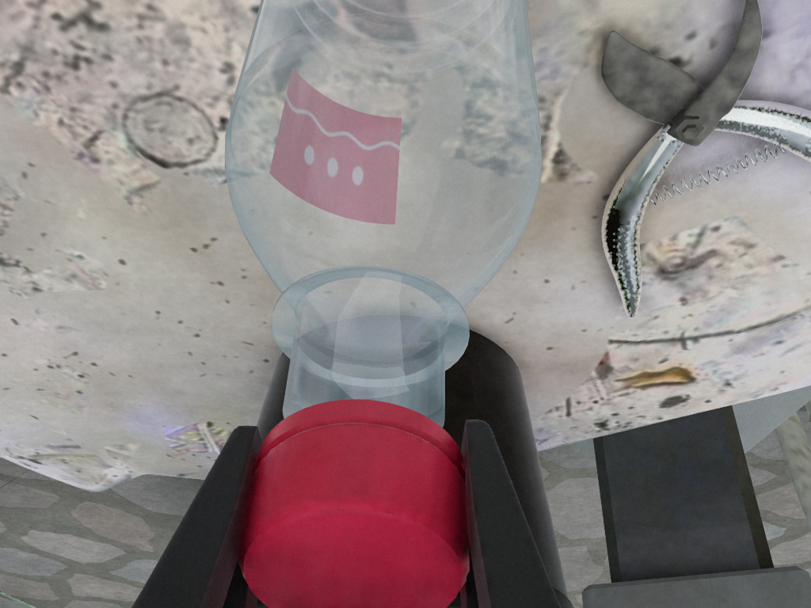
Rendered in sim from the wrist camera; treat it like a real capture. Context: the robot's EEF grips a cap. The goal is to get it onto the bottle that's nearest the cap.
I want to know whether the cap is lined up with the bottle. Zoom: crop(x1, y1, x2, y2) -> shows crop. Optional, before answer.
crop(210, 288, 530, 608)
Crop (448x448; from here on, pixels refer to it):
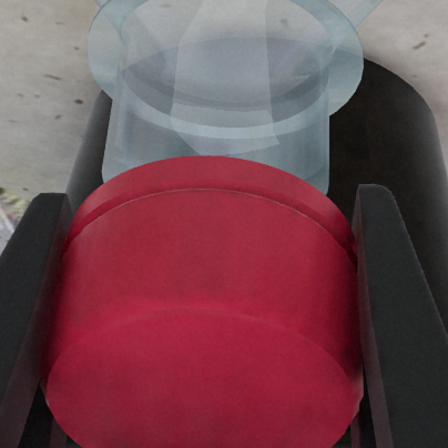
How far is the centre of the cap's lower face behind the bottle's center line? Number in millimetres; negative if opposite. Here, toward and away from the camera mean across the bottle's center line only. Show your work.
Leading end at (212, 258), bottle at (215, 182)
Gap along the axis ≈ 7.2 mm
Pushed straight on, it lands at (217, 199)
Its miss has a component of 17.4 px away from the viewer
Scale that way ≈ 4.36 px/mm
Offset = 17.4 / 4.36 = 4.0 mm
So: 4.0
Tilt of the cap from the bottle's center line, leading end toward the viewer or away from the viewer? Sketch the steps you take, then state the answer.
If it were straight, the cap would be seen about 65° from end-on
It's seen about 51° from end-on
Its tail end leans 65 - 51 = 14° toward the viewer, so its leading end points away from the viewer
So: Away
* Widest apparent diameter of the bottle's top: 227 px
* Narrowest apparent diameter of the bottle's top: 112 px
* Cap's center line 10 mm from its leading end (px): (206, 336)
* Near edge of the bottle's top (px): (220, 120)
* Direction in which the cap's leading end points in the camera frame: [0.02, -0.62, 0.79]
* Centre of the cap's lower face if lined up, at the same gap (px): (210, 241)
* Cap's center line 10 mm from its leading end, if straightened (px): (205, 347)
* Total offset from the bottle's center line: 4.0 mm
